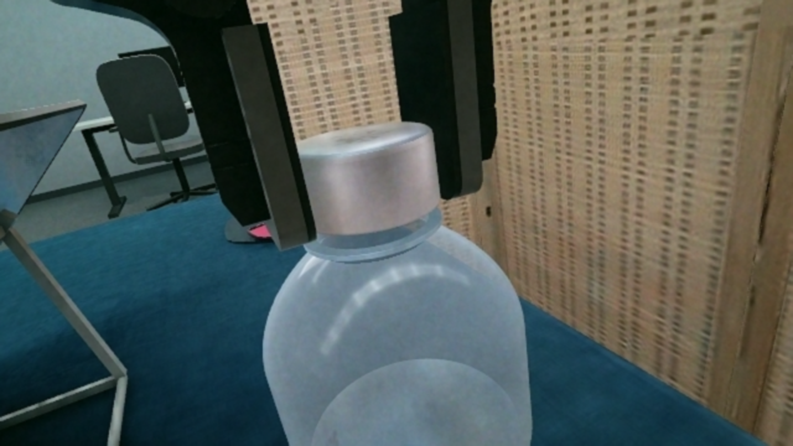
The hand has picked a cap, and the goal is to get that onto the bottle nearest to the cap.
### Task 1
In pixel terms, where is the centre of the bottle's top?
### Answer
(371, 223)
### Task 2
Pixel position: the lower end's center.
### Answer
(370, 206)
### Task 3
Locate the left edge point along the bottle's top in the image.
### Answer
(301, 237)
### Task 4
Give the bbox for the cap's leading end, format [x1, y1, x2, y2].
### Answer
[300, 184, 440, 235]
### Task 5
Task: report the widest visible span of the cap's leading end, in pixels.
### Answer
142 px
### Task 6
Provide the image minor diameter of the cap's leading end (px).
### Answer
46 px
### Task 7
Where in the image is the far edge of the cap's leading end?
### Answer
(366, 187)
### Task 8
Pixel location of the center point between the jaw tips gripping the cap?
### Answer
(365, 178)
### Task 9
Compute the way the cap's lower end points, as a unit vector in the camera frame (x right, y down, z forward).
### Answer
[0.15, 0.92, 0.36]
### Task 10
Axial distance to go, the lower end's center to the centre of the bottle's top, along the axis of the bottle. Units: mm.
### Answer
4.6 mm
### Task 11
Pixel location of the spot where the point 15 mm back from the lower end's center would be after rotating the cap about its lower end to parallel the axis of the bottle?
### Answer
(356, 137)
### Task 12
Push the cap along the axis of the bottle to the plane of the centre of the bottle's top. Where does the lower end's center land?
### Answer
(374, 226)
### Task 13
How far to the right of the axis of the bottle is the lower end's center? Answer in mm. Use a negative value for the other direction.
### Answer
0.4
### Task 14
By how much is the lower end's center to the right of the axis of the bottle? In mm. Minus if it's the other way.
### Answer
0.4
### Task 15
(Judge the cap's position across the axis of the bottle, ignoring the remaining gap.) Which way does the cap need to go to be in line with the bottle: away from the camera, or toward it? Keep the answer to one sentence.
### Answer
It needs to go away from the camera.
